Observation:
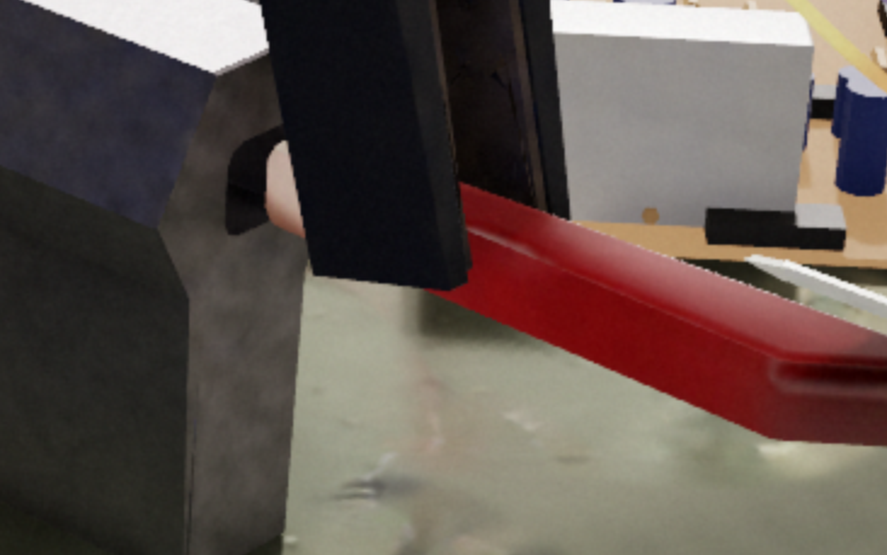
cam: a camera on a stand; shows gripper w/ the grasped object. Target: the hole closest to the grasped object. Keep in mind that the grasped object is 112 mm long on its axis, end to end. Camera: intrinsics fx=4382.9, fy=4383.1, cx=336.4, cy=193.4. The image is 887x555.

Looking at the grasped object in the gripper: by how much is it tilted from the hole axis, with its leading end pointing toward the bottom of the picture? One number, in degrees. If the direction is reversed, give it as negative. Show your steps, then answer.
Leading end at [278, 174]
50 mm back along its center line: [558, 280]
If it were straight, that would be at [556, 285]
The difference has a component of 5.1 px toward the top of the picture
At about 7.18 px/mm, that's 5.1 / 7.18 = 0.7 mm
Its tail end leans asin(0.7 / 50) = 1° that way, so its leading end points toward the bottom of the picture
Final answer: 1

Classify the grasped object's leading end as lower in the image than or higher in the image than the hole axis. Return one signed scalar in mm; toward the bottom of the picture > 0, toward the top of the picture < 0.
-1.6

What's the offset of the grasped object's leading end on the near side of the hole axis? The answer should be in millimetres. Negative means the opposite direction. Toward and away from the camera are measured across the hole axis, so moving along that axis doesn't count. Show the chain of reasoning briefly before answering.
Leading end at [278, 174], hole at [260, 179]
Gap along the axis ≈ 1.4 mm
Pushed straight in, it lands at [270, 171]
Its miss has a component of 6.3 px to the far side
Scale that way ≈ 3.79 px/mm
Offset = 6.3 / 3.79 = 1.7 mm
Final answer: -1.7
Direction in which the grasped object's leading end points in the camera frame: [-0.79, -0.30, 0.54]
